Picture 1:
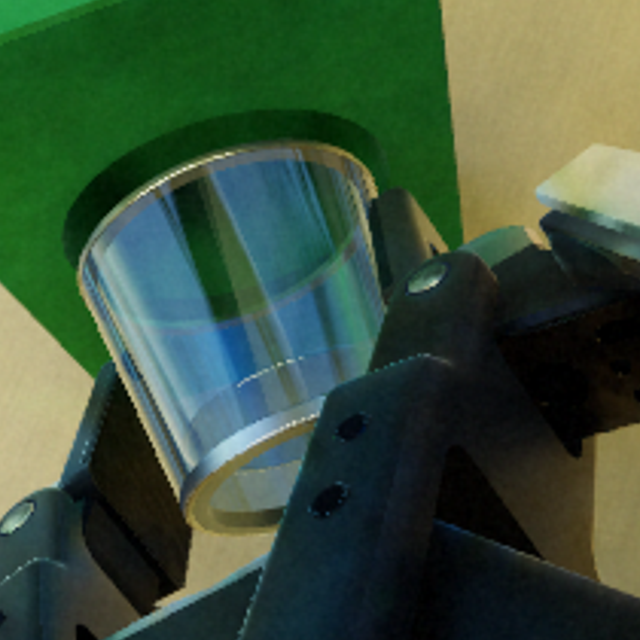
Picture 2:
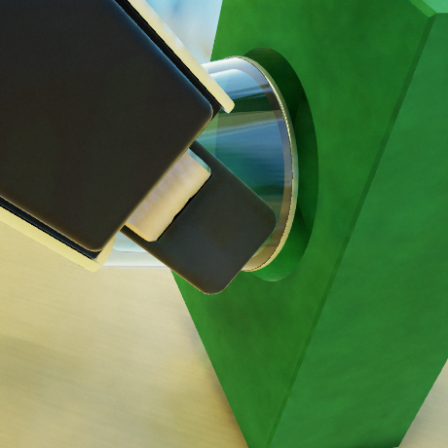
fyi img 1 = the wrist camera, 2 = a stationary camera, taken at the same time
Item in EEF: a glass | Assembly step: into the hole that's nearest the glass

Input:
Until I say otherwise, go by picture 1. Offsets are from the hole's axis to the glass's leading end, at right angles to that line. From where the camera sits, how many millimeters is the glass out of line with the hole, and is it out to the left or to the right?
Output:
1 mm, to the left
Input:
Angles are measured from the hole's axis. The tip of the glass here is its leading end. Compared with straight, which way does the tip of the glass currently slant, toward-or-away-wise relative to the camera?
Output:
Away from the camera
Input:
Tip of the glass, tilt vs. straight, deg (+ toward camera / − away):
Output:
-2.8°
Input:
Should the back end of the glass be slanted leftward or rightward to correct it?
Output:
It should be slanted leftward.
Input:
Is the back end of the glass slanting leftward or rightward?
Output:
It slants rightward.
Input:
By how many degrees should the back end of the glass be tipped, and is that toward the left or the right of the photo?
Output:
4.7°, toward the left.
